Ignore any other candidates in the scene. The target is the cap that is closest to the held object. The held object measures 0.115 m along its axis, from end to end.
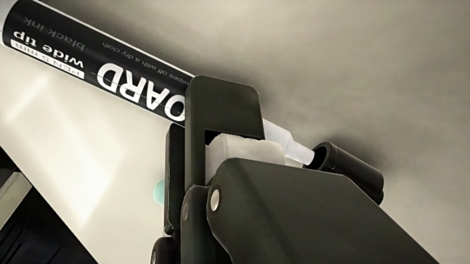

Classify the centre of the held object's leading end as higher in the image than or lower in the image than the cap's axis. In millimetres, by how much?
lower, 0.3 mm

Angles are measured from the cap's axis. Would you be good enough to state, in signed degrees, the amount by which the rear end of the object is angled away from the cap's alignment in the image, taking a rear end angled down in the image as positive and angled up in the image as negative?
+8°

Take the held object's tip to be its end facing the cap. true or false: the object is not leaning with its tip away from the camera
true

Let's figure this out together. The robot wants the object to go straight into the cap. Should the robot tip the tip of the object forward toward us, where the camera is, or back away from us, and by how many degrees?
Back away from us, 5 degrees.
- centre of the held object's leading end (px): [312, 159]
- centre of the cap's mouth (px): [315, 160]
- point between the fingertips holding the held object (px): [211, 111]
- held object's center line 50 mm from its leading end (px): [179, 96]
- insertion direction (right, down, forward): [0.82, 0.52, 0.25]
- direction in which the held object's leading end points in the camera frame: [0.90, 0.42, 0.15]

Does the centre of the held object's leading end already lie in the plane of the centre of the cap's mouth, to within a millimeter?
yes
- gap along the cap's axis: 1.0 mm
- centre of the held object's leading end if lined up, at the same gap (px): [313, 158]
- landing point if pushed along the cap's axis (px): [315, 160]
